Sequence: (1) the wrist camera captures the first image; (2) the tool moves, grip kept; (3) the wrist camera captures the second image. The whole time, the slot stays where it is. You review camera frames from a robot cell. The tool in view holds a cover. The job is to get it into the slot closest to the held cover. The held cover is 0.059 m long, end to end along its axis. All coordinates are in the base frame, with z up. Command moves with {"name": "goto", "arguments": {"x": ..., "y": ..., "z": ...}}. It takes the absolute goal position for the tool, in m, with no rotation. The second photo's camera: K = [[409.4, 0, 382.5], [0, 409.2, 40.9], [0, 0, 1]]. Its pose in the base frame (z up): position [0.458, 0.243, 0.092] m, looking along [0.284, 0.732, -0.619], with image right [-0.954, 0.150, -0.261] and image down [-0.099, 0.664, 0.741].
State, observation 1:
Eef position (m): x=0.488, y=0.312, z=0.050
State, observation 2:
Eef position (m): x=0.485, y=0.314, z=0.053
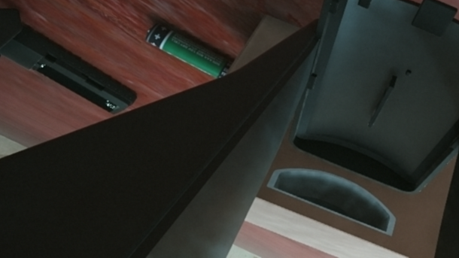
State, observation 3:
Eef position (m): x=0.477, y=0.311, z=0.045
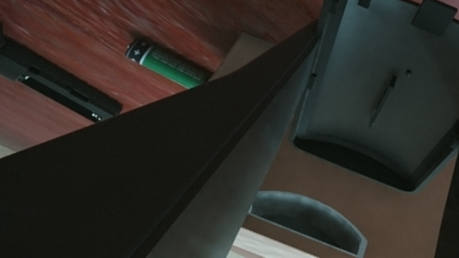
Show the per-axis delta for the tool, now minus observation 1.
x=-0.011, y=-0.001, z=-0.005
